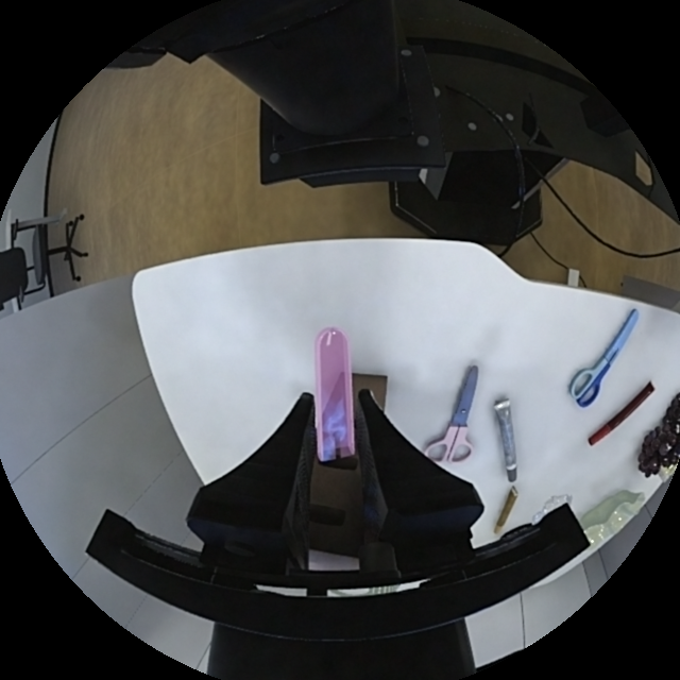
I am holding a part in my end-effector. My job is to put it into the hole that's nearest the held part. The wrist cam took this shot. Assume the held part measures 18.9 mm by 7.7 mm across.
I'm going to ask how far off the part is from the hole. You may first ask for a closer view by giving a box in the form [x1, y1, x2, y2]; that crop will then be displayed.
[260, 350, 440, 530]
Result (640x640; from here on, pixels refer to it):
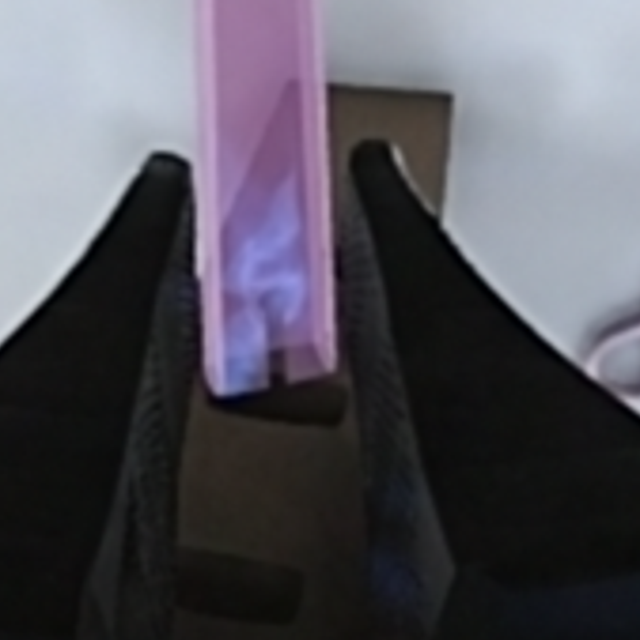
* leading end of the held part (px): [270, 368]
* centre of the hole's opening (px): [277, 397]
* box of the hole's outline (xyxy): [205, 369, 348, 427]
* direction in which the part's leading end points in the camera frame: [0.02, 0.94, 0.34]
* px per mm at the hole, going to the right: 6.7
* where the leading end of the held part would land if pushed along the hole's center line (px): [271, 389]
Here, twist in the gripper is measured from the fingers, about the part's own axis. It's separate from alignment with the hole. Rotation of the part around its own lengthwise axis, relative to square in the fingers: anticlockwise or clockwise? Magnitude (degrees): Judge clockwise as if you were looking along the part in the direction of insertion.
anticlockwise, 15°
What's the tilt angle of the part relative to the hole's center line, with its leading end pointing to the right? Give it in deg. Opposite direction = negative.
0
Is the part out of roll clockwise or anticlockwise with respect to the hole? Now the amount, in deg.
anticlockwise, 28°
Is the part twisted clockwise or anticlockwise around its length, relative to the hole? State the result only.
anticlockwise
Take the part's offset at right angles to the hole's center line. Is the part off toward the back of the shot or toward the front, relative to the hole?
Toward the back
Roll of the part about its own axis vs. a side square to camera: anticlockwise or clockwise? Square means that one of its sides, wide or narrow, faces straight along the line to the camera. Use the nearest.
anticlockwise
